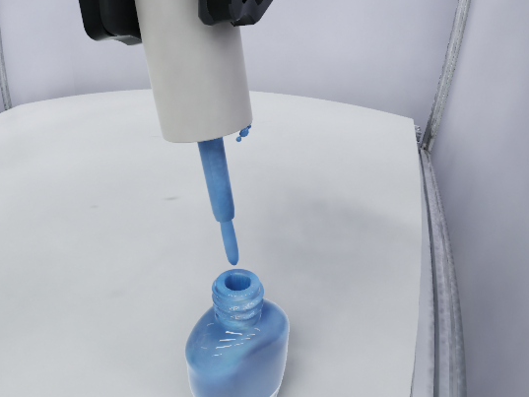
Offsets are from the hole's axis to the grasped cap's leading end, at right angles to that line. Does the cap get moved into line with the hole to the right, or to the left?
right

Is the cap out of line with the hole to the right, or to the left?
left

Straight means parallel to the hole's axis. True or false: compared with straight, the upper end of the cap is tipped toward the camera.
True

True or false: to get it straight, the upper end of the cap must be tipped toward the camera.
False

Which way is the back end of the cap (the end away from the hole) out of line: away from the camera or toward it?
Toward it

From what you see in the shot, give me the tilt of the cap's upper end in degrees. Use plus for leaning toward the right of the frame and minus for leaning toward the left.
-8°

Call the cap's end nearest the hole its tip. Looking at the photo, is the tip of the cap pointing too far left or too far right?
It's pointing too far right.

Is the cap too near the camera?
No

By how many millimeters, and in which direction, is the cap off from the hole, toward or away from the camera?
3.2 mm away from the camera
